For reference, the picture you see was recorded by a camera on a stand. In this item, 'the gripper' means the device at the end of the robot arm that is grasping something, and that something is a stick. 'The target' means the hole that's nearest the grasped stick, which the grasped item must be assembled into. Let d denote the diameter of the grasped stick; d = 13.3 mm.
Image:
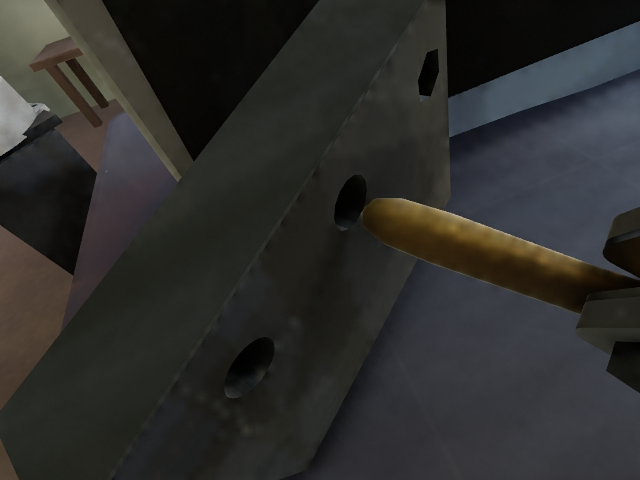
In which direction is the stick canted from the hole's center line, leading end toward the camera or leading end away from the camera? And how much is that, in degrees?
1° away
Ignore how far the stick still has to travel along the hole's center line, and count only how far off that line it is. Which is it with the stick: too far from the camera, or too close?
Too far from the camera, 2.5 mm.
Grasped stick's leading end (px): [365, 211]
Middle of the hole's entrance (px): [351, 203]
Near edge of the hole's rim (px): [337, 198]
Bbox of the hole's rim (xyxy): [334, 174, 366, 230]
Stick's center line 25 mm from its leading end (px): [452, 242]
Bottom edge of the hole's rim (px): [341, 230]
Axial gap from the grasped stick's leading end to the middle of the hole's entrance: 3.7 mm
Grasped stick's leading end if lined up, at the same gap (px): [362, 207]
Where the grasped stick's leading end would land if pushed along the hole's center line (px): [354, 207]
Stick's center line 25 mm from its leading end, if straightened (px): [453, 242]
